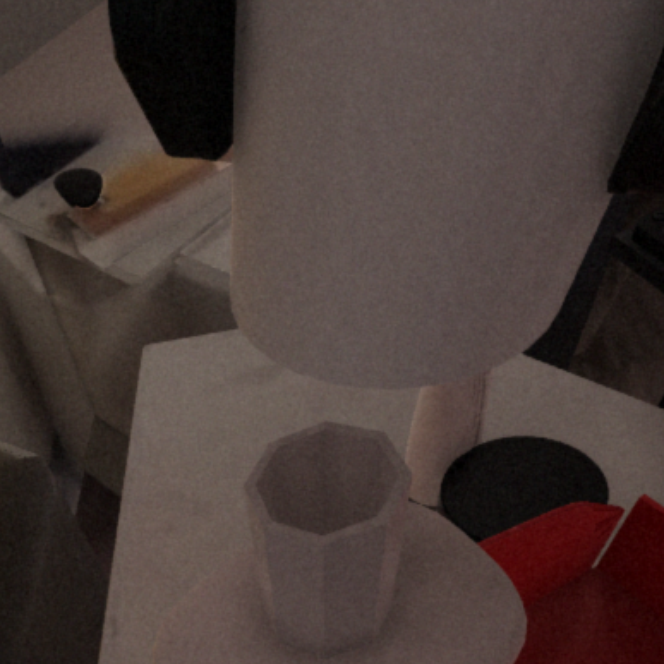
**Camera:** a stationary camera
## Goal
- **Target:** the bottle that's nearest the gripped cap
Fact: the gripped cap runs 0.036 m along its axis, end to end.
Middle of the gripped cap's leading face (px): [387, 282]
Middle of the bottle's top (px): [324, 480]
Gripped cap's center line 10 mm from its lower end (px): [418, 144]
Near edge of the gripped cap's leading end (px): [388, 389]

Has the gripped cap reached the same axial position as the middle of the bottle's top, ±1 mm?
No
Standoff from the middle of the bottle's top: 30.8 mm
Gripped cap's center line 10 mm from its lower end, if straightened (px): [399, 149]
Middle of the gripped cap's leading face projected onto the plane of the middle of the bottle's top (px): [367, 514]

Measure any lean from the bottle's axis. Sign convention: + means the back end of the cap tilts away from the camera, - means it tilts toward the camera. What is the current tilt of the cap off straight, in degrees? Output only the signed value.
+2

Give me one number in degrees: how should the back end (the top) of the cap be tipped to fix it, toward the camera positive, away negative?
+2°

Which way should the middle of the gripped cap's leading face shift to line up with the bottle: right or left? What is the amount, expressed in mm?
5.4 mm left

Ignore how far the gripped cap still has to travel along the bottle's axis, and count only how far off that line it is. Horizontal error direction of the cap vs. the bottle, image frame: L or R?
R

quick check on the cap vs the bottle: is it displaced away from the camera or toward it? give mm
toward the camera, 5.9 mm

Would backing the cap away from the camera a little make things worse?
No

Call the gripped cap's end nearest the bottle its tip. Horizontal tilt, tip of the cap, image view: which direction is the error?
Left

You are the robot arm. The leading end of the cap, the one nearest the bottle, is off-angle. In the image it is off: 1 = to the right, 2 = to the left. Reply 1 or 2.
2
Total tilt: 7 degrees
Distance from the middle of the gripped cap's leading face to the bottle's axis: 7.9 mm
